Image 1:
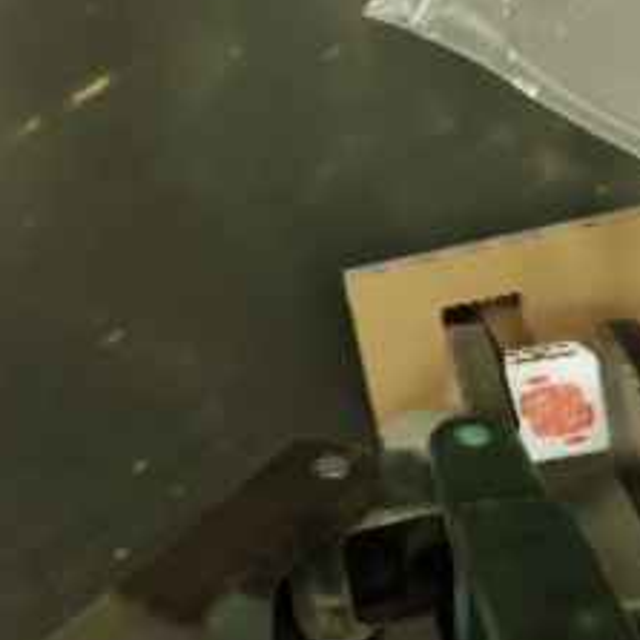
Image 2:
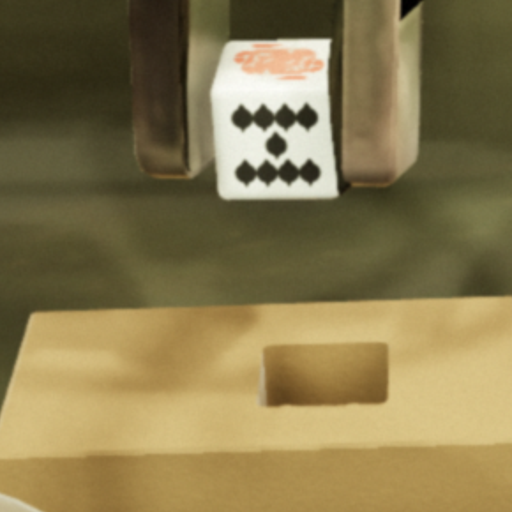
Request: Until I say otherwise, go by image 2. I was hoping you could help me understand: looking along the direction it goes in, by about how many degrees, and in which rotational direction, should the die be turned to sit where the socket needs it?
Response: 2.5° counterclockwise

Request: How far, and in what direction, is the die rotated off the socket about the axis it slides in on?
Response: 2.5 degrees clockwise

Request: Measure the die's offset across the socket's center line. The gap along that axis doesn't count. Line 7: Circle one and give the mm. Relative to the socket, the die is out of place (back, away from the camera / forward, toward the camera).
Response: Back, away from the camera, 5.1 mm

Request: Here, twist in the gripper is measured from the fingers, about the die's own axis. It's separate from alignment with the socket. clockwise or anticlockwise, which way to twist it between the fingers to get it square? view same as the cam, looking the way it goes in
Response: clockwise

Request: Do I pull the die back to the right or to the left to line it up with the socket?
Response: right

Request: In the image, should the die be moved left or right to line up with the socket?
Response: Right
